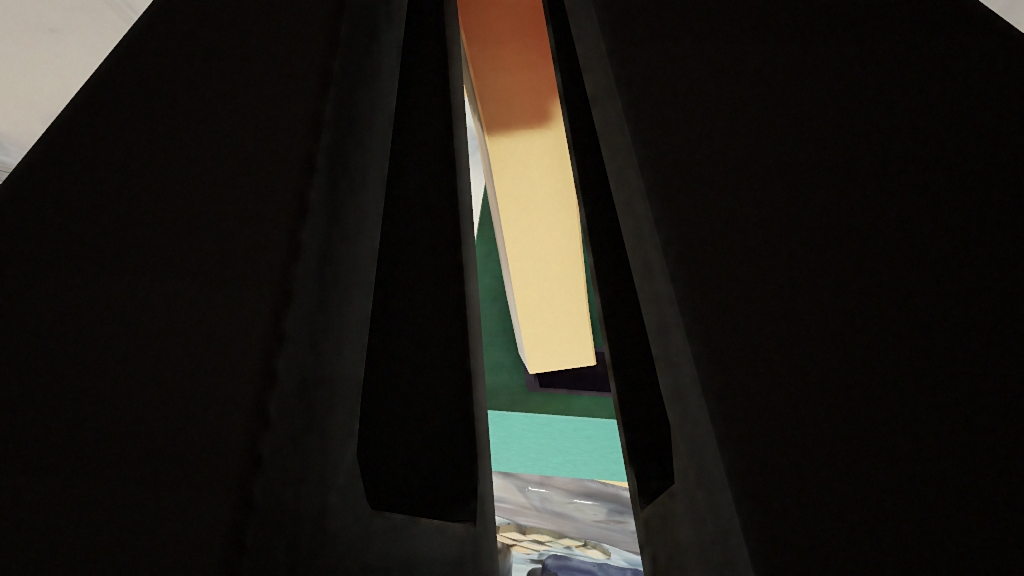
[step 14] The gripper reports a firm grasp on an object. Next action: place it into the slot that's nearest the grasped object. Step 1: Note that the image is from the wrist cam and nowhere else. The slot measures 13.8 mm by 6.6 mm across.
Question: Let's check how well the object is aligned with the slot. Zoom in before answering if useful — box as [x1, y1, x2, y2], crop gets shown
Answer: [460, 180, 700, 420]
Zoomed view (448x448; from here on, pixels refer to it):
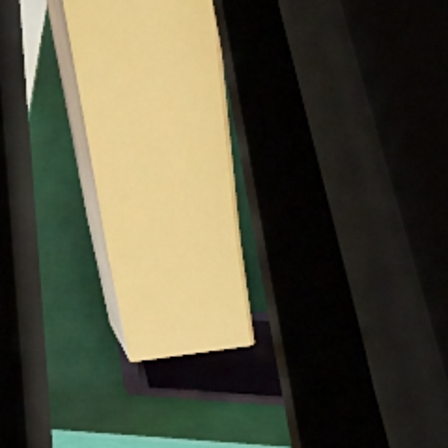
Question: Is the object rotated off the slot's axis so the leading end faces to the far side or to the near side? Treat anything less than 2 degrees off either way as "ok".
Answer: near side
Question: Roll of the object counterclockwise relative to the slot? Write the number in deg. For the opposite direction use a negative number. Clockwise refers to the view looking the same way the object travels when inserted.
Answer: 12
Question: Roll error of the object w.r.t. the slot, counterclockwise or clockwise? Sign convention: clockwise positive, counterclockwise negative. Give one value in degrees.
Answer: -12
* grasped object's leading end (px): (181,335)
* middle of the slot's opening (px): (208,353)
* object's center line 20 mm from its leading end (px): (155,190)
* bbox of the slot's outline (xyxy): [129, 312, 294, 396]
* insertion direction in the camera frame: [0.13, 0.48, 0.87]
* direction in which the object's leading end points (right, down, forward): [0.13, 0.57, 0.81]
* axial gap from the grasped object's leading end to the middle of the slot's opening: 4.5 mm
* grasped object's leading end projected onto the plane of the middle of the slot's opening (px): (186,357)
